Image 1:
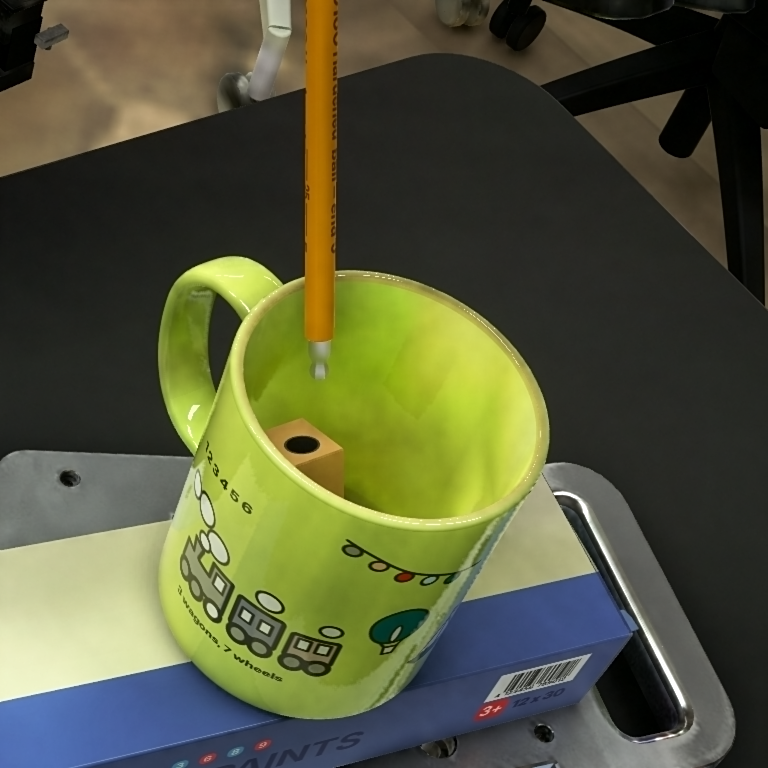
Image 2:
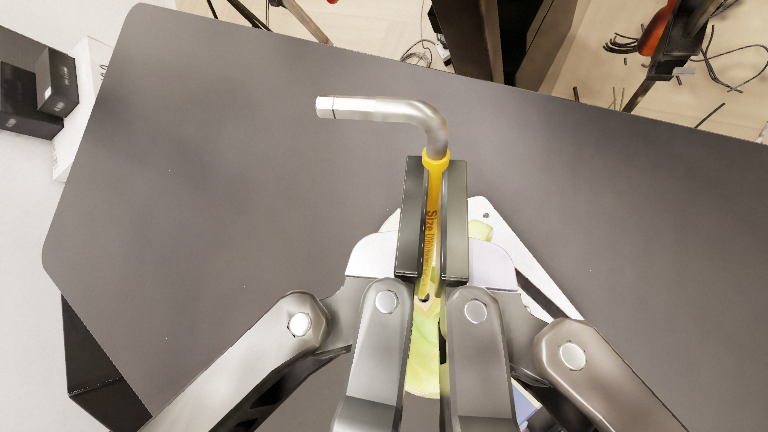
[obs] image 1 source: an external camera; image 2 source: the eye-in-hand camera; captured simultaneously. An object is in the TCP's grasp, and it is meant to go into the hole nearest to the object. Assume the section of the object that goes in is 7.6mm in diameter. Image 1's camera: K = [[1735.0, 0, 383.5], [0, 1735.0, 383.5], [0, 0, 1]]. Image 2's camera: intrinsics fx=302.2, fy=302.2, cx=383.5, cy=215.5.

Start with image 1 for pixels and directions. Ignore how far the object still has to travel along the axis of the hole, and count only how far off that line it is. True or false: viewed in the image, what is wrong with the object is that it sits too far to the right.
True

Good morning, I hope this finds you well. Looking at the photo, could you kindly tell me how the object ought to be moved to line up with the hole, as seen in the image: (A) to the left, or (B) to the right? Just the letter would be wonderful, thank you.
A

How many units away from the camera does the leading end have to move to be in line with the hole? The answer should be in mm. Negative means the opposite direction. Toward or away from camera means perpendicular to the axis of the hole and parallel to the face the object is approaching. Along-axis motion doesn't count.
+1.8

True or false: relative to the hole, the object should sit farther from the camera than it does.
True

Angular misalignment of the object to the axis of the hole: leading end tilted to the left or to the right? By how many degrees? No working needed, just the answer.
left, 1 deg

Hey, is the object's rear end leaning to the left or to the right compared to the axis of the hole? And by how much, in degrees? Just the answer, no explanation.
right, 1 deg

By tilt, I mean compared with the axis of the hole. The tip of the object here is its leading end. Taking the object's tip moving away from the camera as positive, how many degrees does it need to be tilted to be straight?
6°

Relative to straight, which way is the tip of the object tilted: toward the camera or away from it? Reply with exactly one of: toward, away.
toward
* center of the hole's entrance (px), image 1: (302, 444)
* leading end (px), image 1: (319, 377)
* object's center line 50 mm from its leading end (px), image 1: (320, 190)
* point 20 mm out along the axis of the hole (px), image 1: (300, 378)
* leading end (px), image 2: (421, 296)
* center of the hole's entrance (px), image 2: (423, 296)
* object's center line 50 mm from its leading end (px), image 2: (423, 269)
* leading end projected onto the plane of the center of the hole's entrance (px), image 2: (423, 303)
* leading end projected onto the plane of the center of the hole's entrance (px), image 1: (320, 447)

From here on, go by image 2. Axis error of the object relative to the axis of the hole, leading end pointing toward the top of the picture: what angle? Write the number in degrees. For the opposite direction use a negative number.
-1
